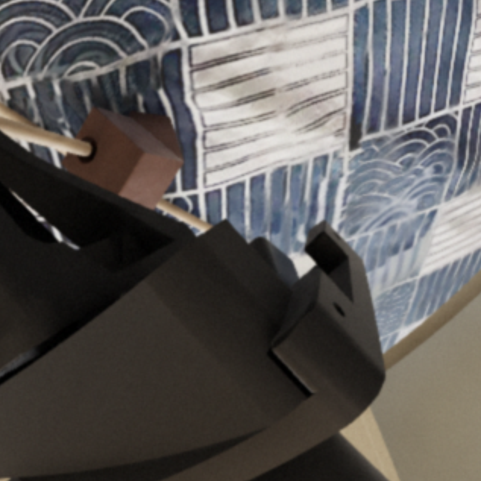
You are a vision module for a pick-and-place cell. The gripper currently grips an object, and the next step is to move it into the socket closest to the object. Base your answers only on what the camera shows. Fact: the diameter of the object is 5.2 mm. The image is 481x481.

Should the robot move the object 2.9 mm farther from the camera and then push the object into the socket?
No. Swing the object's back end 7° farther from the camera, pivoting on its leading end. Then make that move, and guide it straight in.
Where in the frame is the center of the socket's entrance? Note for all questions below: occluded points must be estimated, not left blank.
[86, 149]
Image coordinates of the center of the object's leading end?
[87, 149]
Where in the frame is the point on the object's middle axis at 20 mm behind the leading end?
[50, 139]
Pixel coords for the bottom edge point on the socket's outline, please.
[83, 163]
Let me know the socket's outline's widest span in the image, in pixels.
28
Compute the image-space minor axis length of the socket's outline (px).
19
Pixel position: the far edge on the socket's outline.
[77, 147]
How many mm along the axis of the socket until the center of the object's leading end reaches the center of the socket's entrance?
2.4 mm
